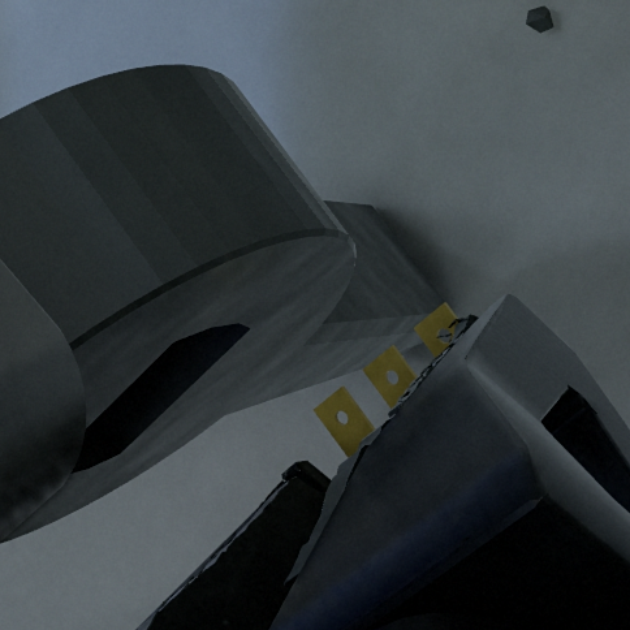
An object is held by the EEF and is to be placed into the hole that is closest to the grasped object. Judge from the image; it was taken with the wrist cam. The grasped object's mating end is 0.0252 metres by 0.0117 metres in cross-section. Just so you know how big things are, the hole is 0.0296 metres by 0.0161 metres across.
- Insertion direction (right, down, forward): [-0.59, -0.79, 0.14]
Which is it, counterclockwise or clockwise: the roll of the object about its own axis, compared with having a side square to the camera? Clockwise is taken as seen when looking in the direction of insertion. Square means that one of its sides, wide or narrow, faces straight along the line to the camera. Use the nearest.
Counterclockwise
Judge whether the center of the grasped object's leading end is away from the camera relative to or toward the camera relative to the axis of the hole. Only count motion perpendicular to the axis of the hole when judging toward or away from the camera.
Toward
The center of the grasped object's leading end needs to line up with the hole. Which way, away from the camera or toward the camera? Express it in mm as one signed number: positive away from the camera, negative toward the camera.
6
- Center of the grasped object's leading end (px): (378,357)
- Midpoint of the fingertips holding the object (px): (421,429)
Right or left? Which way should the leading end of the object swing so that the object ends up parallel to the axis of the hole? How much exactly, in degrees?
0°
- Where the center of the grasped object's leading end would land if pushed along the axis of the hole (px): (311,268)
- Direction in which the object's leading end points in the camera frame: [-0.59, -0.80, 0.06]
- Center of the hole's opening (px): (145,402)
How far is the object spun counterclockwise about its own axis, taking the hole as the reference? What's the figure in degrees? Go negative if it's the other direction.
-2
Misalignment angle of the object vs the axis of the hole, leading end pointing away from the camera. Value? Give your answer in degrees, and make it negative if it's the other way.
-5
